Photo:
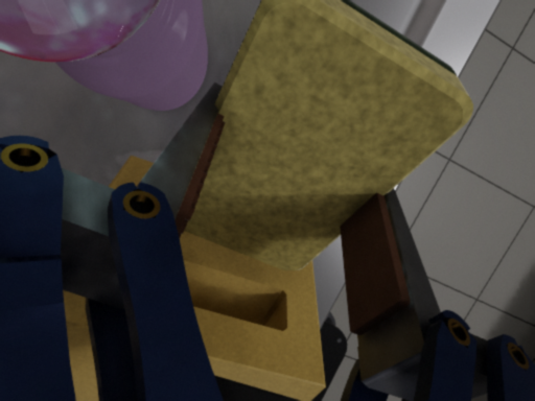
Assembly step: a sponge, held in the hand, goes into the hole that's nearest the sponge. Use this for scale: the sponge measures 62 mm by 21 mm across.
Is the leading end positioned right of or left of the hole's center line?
left
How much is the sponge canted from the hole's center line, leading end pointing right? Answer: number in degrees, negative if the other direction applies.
-7
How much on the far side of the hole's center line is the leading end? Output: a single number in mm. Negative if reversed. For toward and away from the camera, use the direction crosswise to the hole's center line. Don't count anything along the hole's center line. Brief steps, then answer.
Leading end at (236, 233), hole at (221, 291)
Gap along the axis ≈ 21.1 mm
Pushed straight in, it lands at (221, 264)
Its miss has a component of 24.3 px farther from the camera
Scale that way ≈ 1.69 px/mm
Offset = 24.3 / 1.69 = 14.4 mm
So: 14.4
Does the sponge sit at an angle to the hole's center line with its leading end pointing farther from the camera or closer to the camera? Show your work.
If it were straight, the sponge would be seen about 49° from end-on
It's seen about 41° from end-on
Its back end leans 49 - 41 = 8° closer to the camera, so its leading end points farther from the camera
So: farther
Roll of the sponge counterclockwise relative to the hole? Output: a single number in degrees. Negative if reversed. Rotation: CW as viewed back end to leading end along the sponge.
-1
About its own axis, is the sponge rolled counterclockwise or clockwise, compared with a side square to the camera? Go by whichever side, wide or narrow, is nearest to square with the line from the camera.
counterclockwise
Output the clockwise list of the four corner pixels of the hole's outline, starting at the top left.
(156, 251), (286, 291), (287, 332), (140, 291)
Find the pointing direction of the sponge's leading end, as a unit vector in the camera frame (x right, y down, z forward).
[-0.45, 0.59, 0.67]
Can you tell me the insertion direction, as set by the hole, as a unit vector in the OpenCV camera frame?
[-0.39, 0.74, 0.55]
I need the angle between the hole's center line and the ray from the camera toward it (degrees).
40
